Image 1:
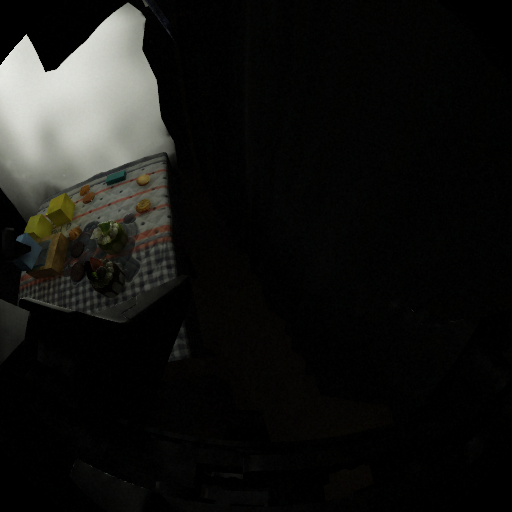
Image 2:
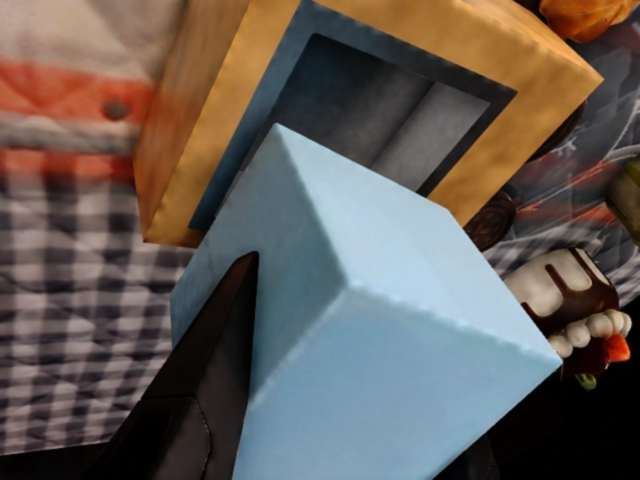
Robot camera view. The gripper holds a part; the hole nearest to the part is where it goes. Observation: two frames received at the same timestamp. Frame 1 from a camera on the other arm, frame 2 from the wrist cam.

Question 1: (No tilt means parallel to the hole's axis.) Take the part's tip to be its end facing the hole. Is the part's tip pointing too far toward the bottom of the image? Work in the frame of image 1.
Yes

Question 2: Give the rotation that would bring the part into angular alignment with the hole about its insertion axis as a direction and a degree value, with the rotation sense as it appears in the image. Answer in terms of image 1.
anticlockwise 7 deg

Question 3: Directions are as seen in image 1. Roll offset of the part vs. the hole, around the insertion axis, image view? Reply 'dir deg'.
cw 7

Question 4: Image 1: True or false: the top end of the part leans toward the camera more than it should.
False

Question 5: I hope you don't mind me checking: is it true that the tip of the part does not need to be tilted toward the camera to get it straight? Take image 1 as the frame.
Yes

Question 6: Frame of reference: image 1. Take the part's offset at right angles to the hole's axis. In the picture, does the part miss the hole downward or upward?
It misses downward in the picture.

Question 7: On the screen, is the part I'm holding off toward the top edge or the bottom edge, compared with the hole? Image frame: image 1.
bottom
